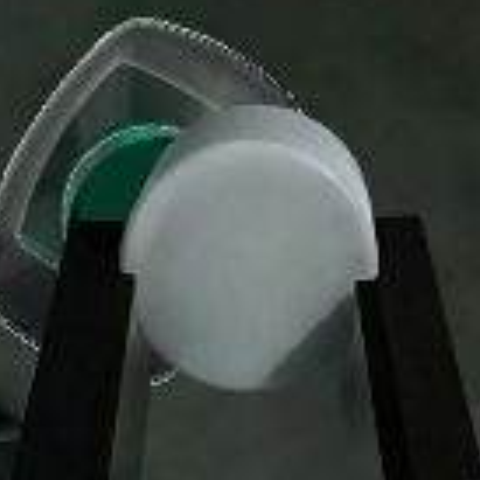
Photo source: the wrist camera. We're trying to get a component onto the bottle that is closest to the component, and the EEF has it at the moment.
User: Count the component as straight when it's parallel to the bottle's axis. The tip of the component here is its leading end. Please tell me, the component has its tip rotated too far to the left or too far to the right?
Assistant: Too far to the right.

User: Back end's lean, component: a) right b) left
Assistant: b

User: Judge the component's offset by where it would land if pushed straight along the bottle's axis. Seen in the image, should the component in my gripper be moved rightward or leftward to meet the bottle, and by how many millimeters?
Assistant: Leftward, 9.0 mm

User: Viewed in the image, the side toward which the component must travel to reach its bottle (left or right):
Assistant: Left

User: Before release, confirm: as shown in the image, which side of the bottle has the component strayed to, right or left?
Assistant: Right

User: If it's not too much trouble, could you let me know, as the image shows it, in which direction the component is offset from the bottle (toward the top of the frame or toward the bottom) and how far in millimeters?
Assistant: Toward the top of the frame, 2.1 mm

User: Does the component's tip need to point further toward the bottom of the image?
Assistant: Yes
